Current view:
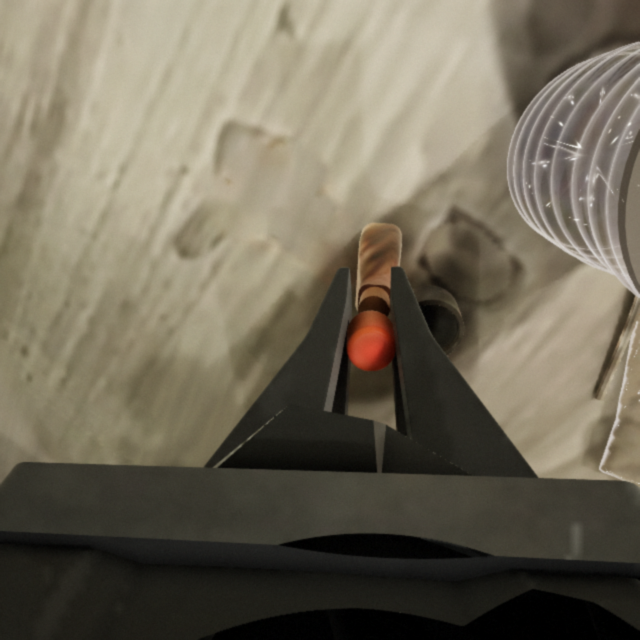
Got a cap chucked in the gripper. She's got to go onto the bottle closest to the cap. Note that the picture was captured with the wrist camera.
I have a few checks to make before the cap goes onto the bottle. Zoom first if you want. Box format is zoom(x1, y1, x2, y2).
zoom(330, 270, 430, 370)
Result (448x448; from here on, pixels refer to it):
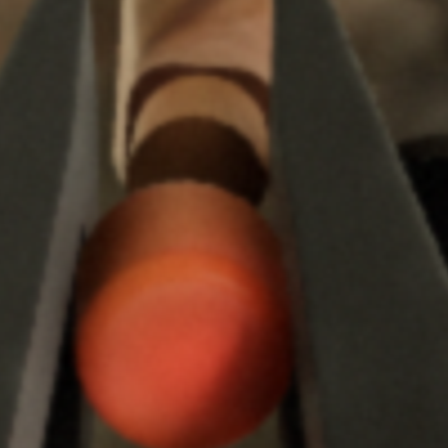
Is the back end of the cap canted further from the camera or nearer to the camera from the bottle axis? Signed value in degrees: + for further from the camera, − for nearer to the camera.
-2
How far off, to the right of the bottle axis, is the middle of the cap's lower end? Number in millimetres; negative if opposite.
0
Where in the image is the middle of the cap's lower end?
[182, 276]
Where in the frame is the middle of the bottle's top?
[195, 182]
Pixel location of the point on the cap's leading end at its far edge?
[170, 373]
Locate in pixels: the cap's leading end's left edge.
[77, 264]
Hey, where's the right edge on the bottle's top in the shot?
[265, 191]
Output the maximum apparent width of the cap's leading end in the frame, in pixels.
213 px
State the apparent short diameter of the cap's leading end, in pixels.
197 px
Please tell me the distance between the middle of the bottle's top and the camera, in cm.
14.8 cm
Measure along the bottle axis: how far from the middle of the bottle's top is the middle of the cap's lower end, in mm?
17 mm
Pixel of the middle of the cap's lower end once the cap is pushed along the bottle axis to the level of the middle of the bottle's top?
[194, 182]
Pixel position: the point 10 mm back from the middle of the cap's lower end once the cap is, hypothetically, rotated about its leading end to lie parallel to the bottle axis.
[173, 343]
